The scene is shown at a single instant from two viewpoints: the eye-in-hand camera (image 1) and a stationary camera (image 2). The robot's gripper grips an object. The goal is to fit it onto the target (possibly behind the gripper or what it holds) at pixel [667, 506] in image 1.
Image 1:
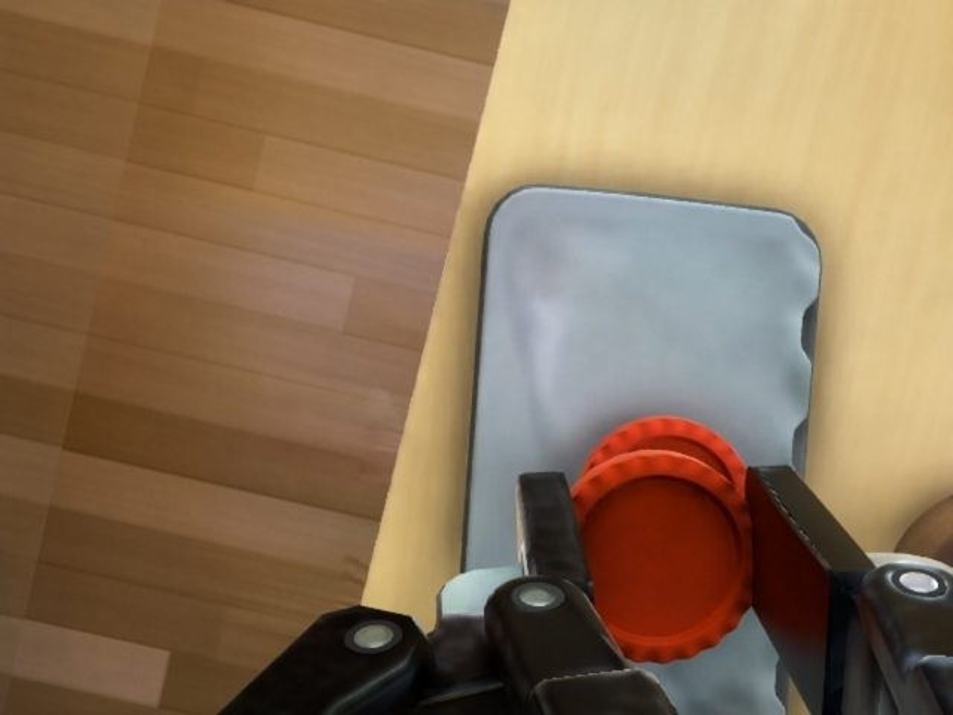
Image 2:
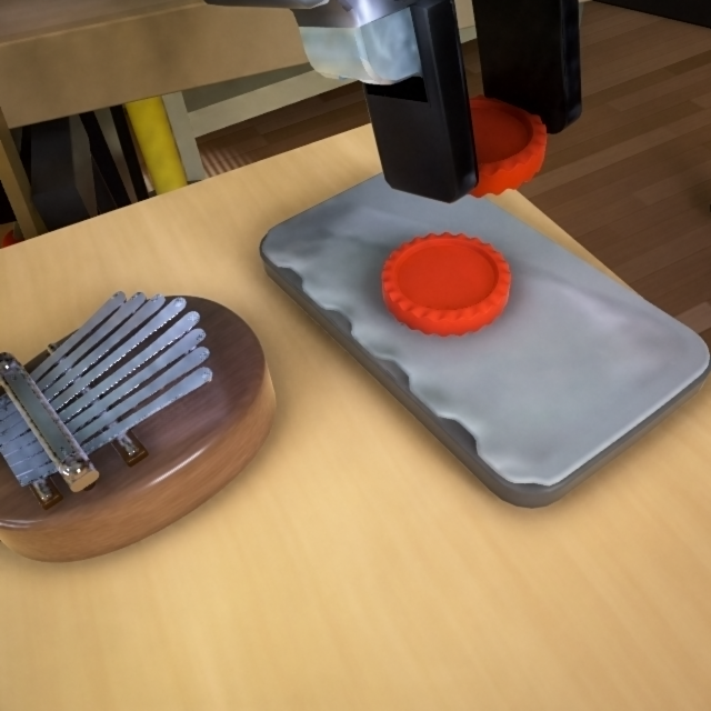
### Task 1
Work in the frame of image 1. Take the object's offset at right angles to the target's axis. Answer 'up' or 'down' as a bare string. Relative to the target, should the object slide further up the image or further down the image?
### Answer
up
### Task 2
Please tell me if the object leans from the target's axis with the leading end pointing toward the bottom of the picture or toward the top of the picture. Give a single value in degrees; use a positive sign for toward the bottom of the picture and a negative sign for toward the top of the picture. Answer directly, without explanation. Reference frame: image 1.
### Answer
-1
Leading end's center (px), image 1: (650, 550)
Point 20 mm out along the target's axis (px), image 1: (691, 528)
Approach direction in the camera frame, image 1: [-0.02, -0.04, 1.00]
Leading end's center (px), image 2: (469, 156)
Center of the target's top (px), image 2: (445, 272)
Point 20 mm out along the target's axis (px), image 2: (448, 207)
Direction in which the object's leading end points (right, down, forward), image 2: [0.08, 0.65, 0.75]
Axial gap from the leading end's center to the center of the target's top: 28 mm
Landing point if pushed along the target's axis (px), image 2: (462, 253)
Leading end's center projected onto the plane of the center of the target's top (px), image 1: (622, 516)
